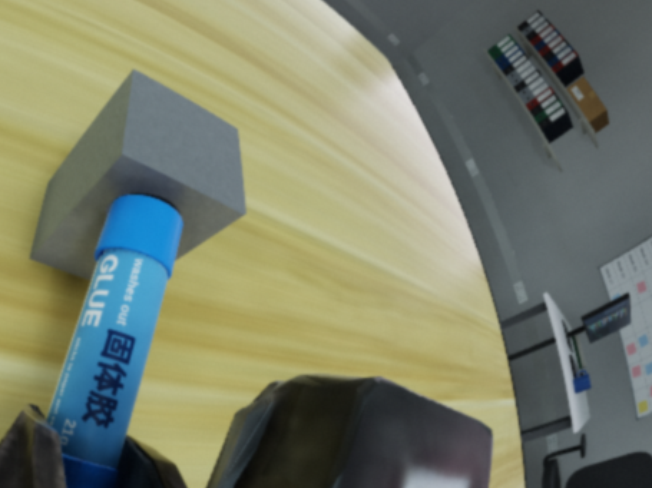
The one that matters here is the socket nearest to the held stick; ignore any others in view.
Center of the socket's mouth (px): (143, 216)
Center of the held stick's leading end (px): (146, 216)
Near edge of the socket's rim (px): (144, 193)
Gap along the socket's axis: 5.7 mm
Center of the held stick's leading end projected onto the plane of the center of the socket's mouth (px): (147, 203)
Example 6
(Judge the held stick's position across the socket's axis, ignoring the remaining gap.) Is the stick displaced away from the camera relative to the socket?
No
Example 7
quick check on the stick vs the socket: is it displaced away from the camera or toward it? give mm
toward the camera, 8.4 mm
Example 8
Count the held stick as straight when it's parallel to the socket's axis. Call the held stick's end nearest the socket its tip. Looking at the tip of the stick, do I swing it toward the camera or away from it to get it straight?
Away
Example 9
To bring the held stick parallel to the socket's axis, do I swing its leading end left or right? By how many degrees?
Left, 10°
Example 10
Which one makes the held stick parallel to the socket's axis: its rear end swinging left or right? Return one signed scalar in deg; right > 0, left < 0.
+10
